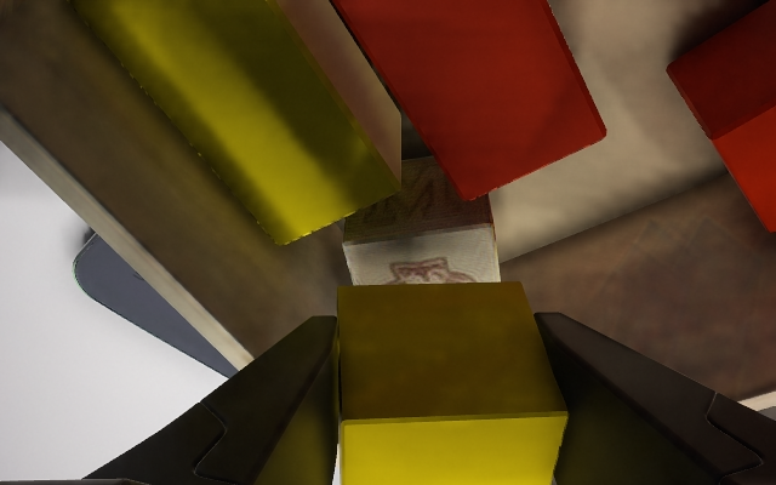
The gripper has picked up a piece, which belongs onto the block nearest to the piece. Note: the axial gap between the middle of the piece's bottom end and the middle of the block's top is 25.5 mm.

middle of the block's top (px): (427, 289)
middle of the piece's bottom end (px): (424, 349)
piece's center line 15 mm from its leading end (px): (436, 420)
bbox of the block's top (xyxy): [340, 223, 507, 347]
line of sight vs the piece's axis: 44.6°
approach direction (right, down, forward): [0.01, -0.63, 0.78]
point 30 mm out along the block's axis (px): (432, 409)
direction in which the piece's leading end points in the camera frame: [-0.08, -0.58, 0.81]
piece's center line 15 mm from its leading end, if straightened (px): (426, 424)
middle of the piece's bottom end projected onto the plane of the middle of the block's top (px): (421, 252)
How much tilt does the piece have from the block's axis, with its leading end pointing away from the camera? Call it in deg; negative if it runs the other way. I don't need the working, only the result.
3.0
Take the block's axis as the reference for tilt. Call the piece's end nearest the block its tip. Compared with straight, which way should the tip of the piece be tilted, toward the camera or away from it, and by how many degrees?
Toward the camera, 3.0°
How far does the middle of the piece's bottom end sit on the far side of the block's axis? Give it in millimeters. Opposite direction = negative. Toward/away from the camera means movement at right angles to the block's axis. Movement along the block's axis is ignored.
-10
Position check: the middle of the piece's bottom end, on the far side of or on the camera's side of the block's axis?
camera's side
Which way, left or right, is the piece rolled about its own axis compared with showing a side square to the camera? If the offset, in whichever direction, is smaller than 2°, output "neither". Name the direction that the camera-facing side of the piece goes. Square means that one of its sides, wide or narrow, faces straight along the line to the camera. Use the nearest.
right
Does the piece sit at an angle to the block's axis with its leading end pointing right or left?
left
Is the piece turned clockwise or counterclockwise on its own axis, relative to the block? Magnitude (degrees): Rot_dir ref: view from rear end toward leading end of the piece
12.4° clockwise
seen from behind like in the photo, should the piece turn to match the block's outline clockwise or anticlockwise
anticlockwise
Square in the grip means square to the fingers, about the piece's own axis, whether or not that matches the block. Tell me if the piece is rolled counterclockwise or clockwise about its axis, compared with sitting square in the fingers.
clockwise
